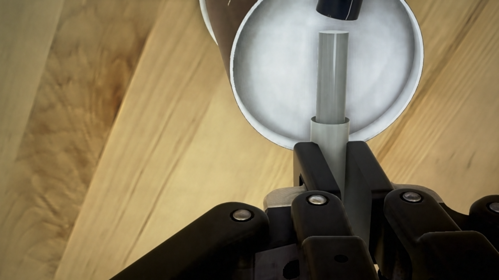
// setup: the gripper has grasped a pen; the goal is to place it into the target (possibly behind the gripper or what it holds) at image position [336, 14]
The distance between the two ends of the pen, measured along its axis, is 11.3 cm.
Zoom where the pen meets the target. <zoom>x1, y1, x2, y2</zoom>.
<zoom>260, 0, 440, 180</zoom>
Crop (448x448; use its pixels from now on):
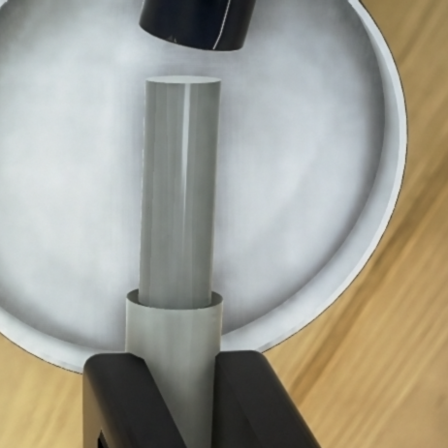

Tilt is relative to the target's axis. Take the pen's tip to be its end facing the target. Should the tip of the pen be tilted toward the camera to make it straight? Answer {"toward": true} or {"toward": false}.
{"toward": true}

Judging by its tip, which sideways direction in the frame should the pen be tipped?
Right

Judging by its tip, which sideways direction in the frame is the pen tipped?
Left

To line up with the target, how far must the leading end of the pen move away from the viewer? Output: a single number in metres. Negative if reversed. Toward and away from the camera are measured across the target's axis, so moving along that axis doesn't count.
-0.0019

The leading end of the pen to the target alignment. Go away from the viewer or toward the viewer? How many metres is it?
0.0019 m toward
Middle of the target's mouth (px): [190, 35]
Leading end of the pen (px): [183, 79]
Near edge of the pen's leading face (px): [181, 83]
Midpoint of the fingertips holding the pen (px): [168, 422]
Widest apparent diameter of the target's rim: 91 px
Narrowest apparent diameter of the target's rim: 19 px
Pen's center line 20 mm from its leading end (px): [176, 244]
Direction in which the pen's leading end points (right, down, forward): [-0.01, -0.96, -0.29]
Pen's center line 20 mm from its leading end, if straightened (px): [144, 233]
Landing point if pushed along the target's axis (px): [194, 33]
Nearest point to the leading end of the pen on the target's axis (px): [178, 82]
